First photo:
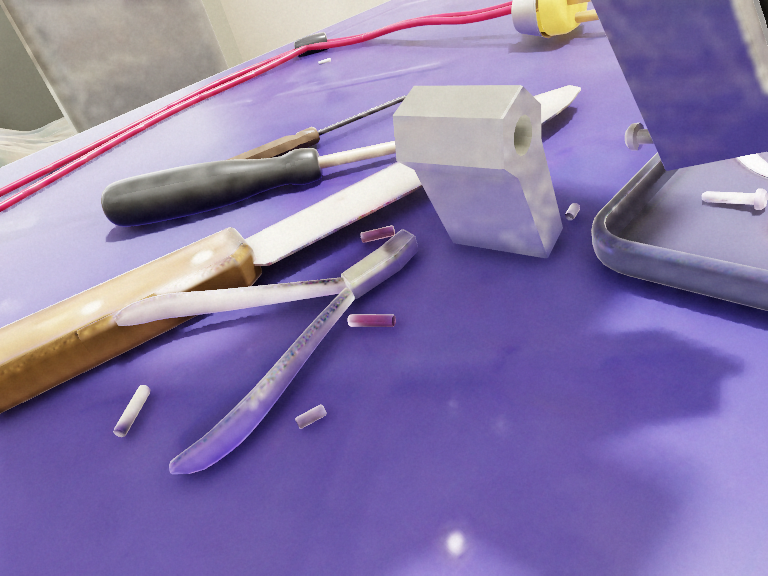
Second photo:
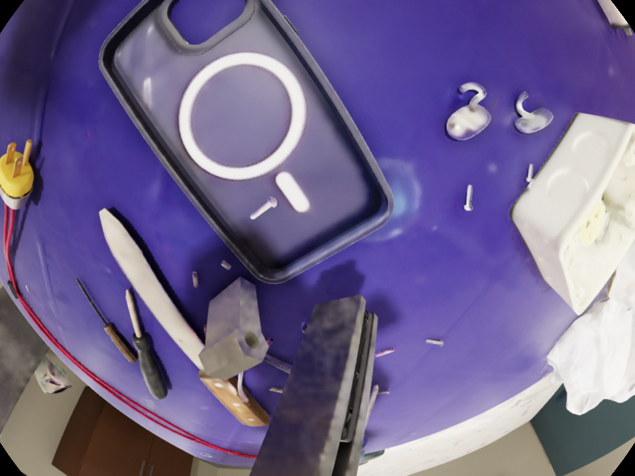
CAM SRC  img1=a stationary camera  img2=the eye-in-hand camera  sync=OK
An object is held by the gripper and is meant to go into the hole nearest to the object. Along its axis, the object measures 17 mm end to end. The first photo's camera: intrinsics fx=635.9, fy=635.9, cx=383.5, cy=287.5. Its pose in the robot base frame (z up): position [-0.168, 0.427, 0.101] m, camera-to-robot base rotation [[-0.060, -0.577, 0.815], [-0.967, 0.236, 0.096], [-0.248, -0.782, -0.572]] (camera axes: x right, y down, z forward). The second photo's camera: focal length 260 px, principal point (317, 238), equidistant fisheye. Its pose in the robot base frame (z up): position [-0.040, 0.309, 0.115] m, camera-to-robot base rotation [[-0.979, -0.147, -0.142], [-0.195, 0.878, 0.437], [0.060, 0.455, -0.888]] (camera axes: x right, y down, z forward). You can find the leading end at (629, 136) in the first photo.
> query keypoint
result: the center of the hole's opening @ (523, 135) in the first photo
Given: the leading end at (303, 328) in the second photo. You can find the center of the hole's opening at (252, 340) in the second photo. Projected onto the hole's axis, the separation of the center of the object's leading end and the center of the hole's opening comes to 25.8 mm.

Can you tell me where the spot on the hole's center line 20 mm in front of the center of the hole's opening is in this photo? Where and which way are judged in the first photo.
(611, 139)

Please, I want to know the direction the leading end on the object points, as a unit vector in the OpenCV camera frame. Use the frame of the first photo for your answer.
[-0.68, -0.16, 0.72]

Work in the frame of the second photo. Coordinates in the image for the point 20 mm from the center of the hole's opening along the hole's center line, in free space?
(283, 320)

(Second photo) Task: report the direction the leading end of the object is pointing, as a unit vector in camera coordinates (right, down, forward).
[-0.84, 0.44, 0.31]

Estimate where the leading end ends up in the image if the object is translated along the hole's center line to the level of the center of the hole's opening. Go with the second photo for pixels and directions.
(261, 353)

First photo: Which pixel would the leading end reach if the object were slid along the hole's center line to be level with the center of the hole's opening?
(508, 131)

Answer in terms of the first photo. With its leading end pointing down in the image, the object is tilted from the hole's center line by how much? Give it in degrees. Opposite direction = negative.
3.0

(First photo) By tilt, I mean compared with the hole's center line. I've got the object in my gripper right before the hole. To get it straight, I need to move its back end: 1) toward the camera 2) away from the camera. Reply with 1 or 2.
2

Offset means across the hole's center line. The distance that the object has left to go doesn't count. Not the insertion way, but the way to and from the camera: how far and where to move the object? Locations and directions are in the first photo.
7.2 mm farther from the camera

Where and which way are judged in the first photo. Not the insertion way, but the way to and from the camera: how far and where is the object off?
7.2 mm too close to the camera
